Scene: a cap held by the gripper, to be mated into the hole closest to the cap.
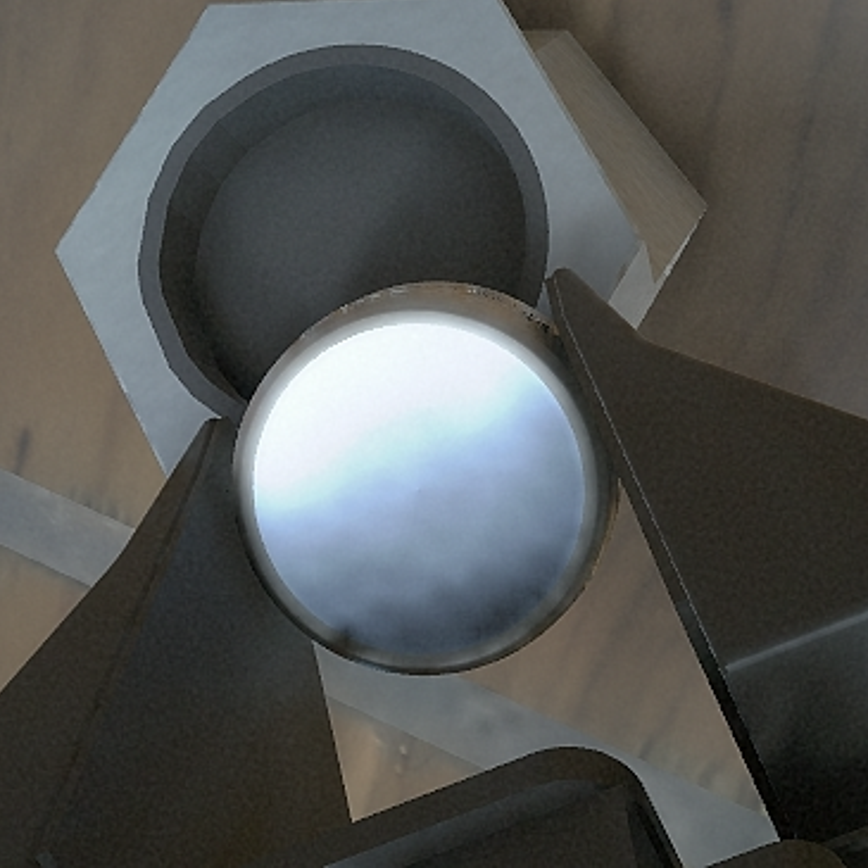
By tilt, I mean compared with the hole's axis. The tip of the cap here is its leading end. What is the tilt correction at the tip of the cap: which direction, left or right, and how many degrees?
Right, 4°
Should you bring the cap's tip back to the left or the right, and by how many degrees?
The right, 4°
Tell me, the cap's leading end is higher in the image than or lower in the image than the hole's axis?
Lower
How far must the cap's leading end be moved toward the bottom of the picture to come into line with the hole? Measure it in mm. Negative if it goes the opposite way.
-27.7
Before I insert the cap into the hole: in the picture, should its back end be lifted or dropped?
Lifted
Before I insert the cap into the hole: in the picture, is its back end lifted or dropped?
Dropped
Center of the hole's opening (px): (339, 244)
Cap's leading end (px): (437, 465)
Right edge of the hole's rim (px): (526, 236)
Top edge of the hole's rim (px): (342, 63)
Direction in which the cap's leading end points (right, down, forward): [0.09, -0.09, 0.99]
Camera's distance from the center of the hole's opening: 18.0 cm
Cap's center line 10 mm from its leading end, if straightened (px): (419, 454)
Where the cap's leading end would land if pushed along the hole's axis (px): (450, 473)
